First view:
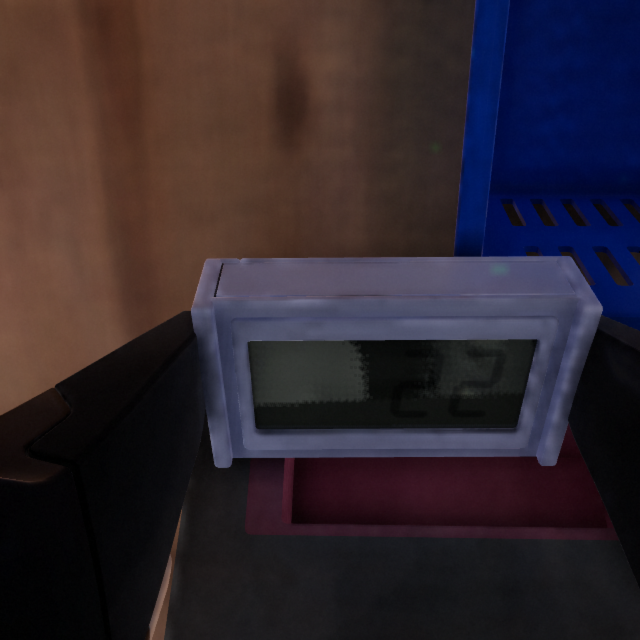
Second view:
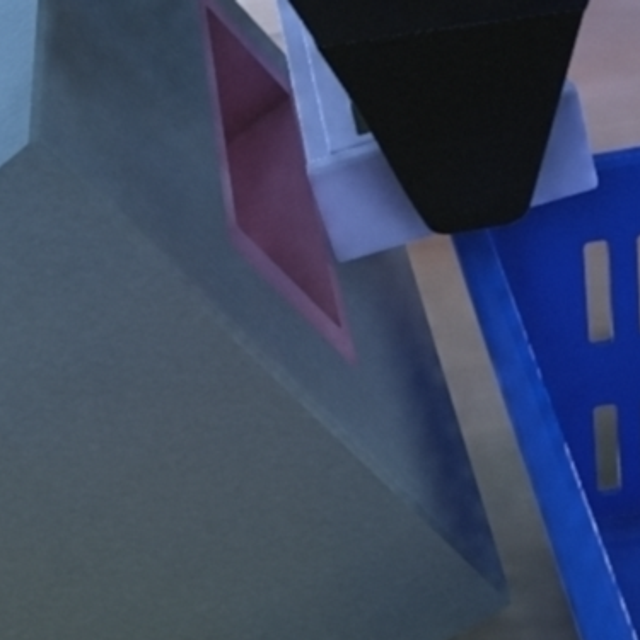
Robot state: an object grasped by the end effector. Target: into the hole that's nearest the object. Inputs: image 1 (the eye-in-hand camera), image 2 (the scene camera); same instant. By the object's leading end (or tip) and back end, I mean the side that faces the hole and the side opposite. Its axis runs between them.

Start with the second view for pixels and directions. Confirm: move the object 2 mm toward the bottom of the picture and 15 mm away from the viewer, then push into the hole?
Not yet. That move goes the wrong way. Swing the object's back end 20.1° toward the top of the picture and 8.8° toward the viewer, pivoting on its leading end. Move the object 2 mm toward the bottom of the picture and 15 mm toward the viewer. Then slide it straight in.
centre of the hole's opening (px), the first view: x=459, y=469
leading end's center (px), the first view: x=381, y=437
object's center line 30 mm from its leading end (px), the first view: x=391, y=298
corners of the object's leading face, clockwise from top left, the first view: x=224, y=409, x=533, y=407, x=556, y=468, x=214, y=469
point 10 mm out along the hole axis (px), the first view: x=468, y=449
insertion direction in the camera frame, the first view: [0.04, 0.54, 0.84]
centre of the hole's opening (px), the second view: x=266, y=150
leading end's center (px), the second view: x=300, y=107
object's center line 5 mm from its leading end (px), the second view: x=335, y=96
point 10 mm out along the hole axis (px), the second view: x=326, y=105
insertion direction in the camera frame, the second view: [-0.73, 0.54, 0.42]
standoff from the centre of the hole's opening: 4 mm
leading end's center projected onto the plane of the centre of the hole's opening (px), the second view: x=277, y=124
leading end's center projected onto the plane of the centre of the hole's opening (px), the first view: x=380, y=445
